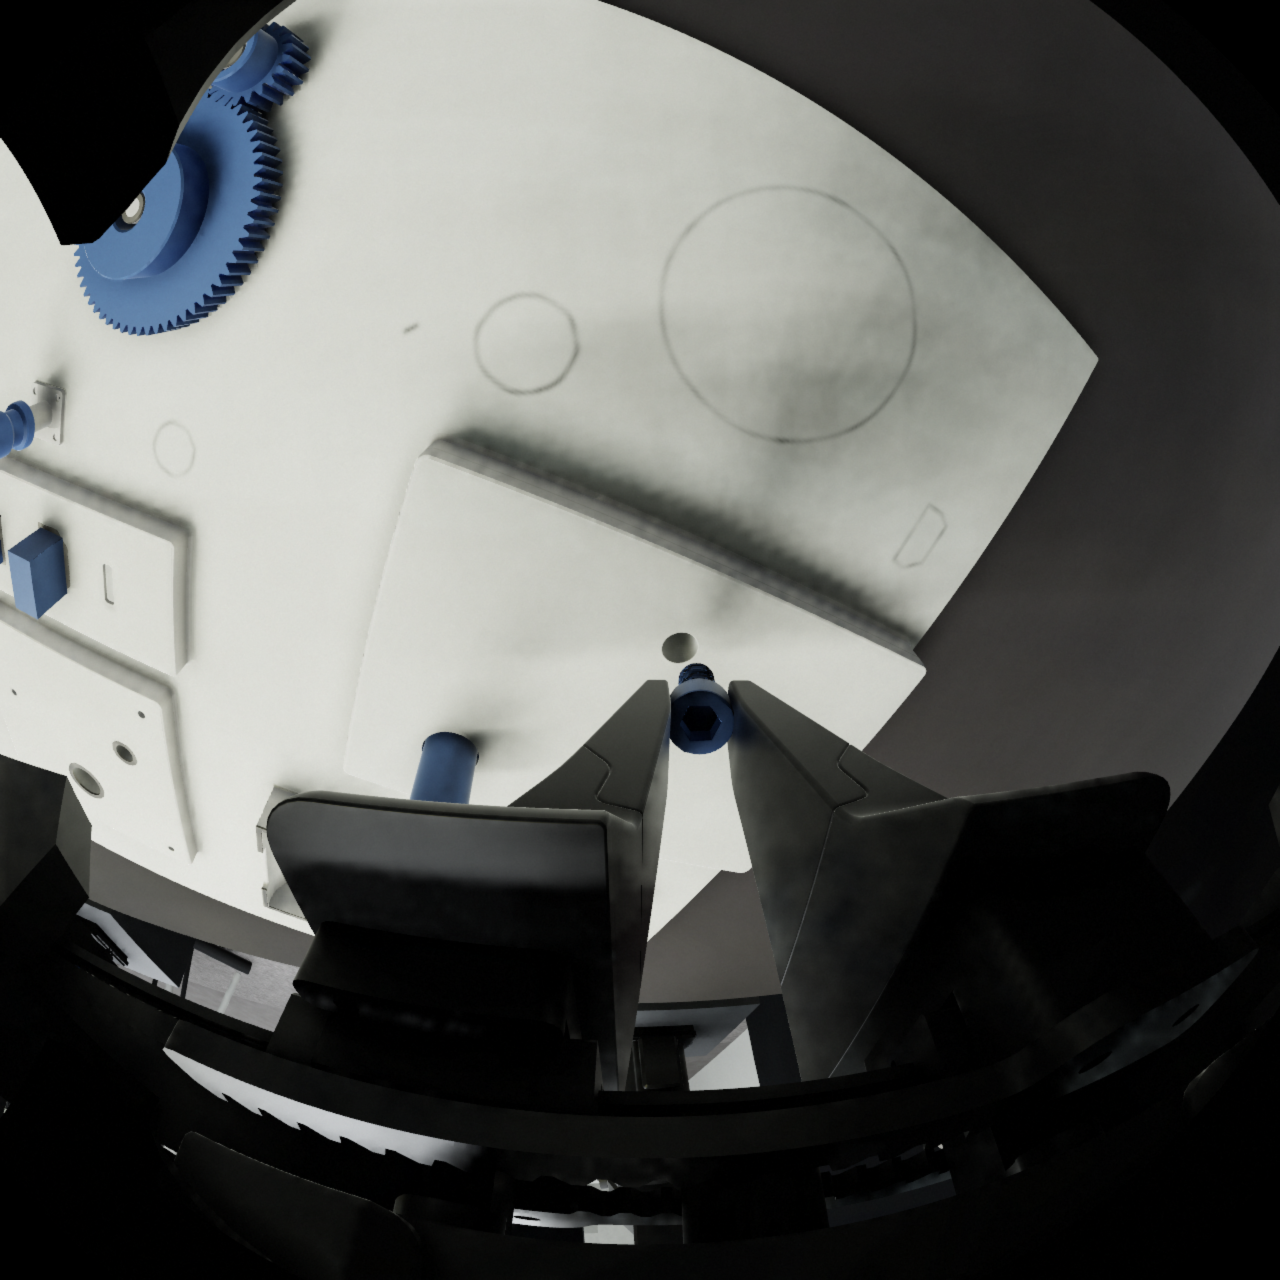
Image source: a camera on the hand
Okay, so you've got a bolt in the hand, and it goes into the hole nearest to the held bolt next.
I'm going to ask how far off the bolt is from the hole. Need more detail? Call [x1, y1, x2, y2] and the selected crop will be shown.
[630, 580, 850, 800]
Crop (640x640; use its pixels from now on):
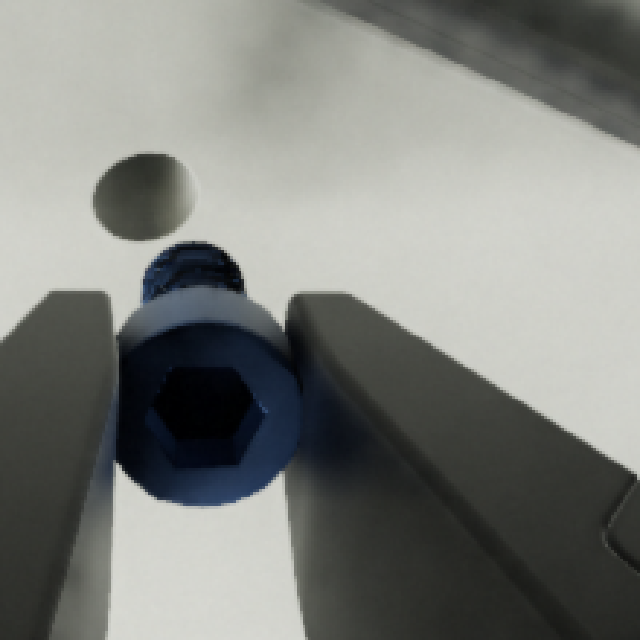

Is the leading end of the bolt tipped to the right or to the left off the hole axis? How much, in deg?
3.1° right

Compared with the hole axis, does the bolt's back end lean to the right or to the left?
Left

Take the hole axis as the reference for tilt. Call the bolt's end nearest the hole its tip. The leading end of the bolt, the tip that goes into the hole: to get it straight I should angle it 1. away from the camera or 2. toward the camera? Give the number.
2

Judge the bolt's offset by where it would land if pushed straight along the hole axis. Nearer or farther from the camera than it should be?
nearer

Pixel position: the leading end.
(192, 289)

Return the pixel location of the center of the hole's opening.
(146, 198)

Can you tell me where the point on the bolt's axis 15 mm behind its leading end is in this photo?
(198, 350)

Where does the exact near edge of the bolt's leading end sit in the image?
(180, 239)

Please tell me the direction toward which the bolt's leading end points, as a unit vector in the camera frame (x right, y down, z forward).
[0.07, -0.22, 0.97]

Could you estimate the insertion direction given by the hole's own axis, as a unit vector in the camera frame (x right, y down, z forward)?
[-0.09, -0.55, 0.83]

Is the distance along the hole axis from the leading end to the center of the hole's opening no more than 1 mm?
No

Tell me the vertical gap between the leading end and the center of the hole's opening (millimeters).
15

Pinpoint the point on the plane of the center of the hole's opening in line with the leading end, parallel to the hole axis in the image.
(163, 185)

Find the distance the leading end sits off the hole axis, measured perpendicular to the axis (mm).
2
